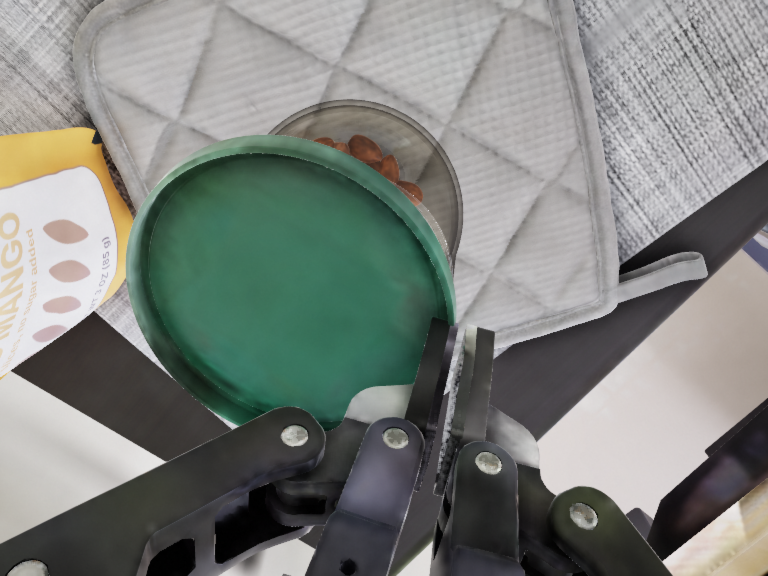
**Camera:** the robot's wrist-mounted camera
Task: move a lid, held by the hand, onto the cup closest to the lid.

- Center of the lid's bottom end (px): [290, 301]
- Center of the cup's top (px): [338, 282]
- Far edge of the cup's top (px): [311, 379]
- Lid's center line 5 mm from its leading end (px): [284, 311]
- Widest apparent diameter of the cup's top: 231 px
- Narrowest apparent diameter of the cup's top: 212 px
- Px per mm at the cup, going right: 3.3
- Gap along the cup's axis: 21.2 mm
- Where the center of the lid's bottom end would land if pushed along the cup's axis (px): [300, 273]
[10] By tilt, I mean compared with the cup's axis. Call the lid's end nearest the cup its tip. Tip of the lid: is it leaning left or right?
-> Right.
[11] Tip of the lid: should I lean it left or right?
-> Left.
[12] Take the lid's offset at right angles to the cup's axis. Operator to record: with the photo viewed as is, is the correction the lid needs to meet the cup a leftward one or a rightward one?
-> Rightward
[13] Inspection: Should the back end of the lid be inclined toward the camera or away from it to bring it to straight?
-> The back end should be inclined 12° toward the camera.
